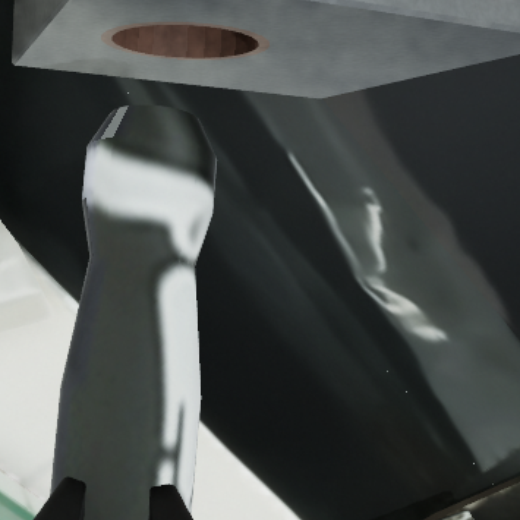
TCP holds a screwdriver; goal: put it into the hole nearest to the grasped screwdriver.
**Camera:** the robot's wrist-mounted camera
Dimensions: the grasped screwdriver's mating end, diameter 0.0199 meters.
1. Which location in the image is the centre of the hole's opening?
(184, 43)

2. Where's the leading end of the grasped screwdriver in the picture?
(154, 119)

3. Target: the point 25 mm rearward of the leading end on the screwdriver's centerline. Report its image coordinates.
(140, 280)

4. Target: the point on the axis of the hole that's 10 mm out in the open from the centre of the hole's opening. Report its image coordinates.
(180, 109)

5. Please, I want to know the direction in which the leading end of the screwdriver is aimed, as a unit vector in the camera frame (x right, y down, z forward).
[0.09, -0.99, 0.09]

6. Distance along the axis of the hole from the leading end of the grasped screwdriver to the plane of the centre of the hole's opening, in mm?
11.7 mm

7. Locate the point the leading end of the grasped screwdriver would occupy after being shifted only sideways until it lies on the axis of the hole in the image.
(179, 120)

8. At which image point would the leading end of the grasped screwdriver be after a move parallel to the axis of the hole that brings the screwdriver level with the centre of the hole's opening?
(159, 42)

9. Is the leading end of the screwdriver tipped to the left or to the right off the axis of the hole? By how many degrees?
1 degree right

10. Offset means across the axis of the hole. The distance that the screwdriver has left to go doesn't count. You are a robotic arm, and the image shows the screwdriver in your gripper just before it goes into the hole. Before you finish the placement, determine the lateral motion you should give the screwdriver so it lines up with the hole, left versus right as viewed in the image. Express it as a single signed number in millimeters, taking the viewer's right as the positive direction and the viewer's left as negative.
+3.9 mm

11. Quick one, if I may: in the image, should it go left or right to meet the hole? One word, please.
right

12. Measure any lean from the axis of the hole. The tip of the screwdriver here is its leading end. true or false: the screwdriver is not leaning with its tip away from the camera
false

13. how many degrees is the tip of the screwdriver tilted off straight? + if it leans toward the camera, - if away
-10°
